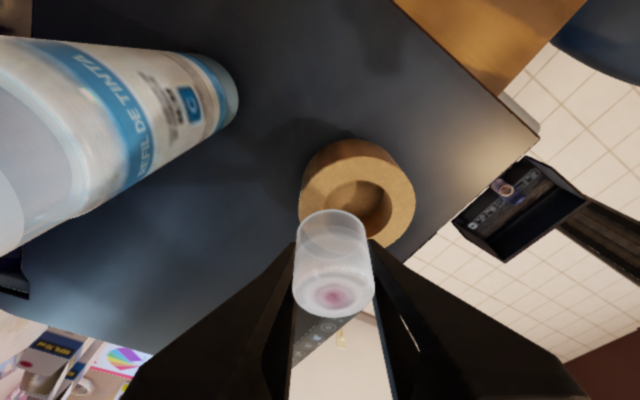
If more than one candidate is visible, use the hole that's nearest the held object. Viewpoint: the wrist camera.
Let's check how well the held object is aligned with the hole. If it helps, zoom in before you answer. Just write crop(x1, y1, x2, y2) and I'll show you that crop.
crop(210, 110, 440, 340)
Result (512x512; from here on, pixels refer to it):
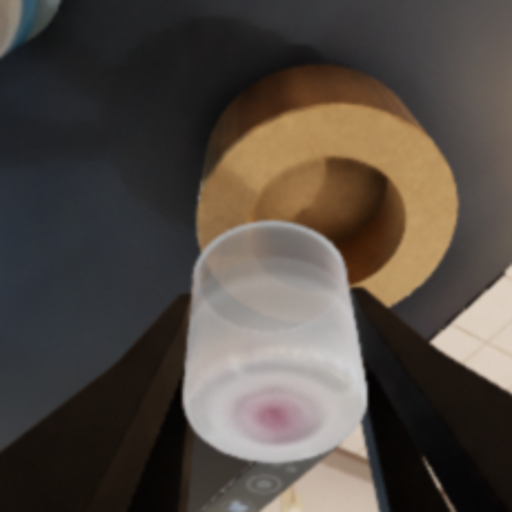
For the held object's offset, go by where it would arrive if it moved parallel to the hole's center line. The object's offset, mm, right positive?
-15 mm
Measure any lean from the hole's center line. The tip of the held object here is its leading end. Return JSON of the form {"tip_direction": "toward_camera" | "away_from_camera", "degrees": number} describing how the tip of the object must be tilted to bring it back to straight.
{"tip_direction": "away_from_camera", "degrees": 3.2}
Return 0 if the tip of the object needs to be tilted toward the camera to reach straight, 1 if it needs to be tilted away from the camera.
1
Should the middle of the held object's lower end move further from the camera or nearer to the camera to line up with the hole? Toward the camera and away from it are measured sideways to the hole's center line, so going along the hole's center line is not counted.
Nearer
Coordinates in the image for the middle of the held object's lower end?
(269, 282)
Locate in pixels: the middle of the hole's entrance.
(326, 228)
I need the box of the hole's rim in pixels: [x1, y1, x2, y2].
[246, 156, 406, 290]
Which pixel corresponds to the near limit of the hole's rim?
(317, 157)
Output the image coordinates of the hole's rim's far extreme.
(333, 289)
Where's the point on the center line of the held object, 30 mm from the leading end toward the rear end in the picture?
(274, 392)
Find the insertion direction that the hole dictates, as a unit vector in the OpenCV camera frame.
[0.00, -0.50, 0.87]
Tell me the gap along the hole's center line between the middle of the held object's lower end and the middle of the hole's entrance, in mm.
13 mm
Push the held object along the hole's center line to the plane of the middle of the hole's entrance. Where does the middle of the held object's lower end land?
(267, 248)
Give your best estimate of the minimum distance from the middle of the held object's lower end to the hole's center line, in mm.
16 mm
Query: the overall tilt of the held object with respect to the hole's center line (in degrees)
3.4°
